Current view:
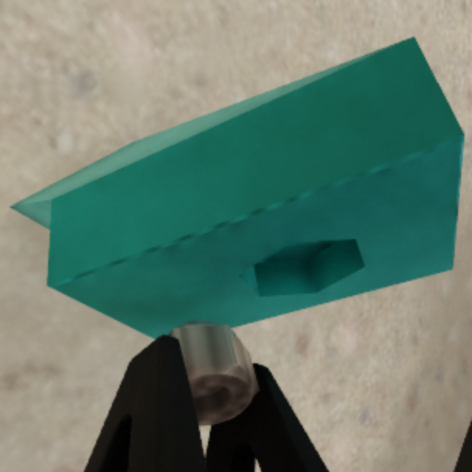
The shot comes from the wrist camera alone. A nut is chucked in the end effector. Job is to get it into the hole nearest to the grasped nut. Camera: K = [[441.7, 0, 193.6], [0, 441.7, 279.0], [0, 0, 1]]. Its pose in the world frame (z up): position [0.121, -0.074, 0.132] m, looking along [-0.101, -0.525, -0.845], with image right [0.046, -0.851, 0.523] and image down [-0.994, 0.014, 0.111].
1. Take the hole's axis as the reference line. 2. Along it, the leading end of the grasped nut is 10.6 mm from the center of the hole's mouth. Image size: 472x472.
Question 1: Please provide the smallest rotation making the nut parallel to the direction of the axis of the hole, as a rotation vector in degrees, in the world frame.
[2, -18, 8]
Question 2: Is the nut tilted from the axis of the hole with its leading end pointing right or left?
left
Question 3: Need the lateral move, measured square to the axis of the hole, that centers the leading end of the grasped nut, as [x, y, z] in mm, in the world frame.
[7.5, -17.6, 17.1]
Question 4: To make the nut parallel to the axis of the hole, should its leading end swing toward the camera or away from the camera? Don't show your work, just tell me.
toward
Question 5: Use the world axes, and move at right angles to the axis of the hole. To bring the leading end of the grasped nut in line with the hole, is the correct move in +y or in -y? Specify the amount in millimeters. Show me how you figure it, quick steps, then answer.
Move right ≈ 25.4 mm, along [0.22, -0.78, 0.59]
Move away from the camera ≈ -3.5 mm, along [-0.51, -0.61, -0.61]
y: 25.4 × -0.78 + -3.5 × -0.61 = -17.7 mm
Final answer: -y, 17.7 mm
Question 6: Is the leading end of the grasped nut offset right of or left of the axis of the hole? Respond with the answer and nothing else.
left
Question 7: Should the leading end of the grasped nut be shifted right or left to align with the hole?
right
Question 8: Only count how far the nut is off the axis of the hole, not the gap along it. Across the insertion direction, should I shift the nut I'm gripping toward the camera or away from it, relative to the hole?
I should shift it toward the camera.
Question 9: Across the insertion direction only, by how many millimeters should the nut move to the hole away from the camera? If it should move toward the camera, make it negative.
-3.5 mm
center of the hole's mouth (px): (302,271)
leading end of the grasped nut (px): (196,340)
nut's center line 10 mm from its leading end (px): (202,378)
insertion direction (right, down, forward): [-0.10, -0.89, 0.45]
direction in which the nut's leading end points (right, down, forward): [-0.12, -0.67, 0.73]
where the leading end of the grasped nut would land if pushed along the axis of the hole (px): (191,296)
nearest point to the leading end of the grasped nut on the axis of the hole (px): (313,316)
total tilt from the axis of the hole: 20°
